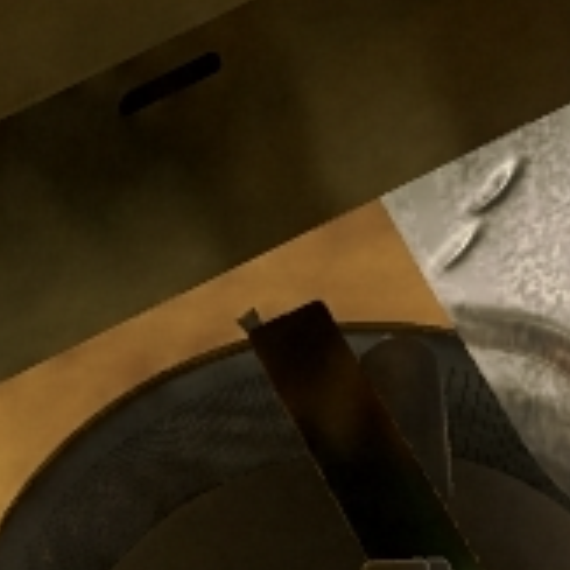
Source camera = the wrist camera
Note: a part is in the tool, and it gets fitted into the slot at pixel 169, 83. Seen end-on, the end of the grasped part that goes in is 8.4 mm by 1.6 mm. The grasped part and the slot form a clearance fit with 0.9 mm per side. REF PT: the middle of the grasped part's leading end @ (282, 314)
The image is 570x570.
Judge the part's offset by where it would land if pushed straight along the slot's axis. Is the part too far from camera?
Yes

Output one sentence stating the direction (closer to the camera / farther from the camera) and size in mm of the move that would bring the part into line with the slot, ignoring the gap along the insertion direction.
Move it 18 mm closer to the camera.
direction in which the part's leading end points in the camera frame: [-0.43, -0.79, 0.44]
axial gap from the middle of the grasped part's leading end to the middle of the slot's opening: 1.6 cm

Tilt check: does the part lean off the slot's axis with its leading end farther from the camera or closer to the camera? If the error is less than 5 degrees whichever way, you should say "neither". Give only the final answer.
neither

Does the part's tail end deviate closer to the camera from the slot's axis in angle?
no
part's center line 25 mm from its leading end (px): (415, 537)
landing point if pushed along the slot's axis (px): (206, 186)
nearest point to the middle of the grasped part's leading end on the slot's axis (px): (252, 218)
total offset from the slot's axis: 1.9 cm
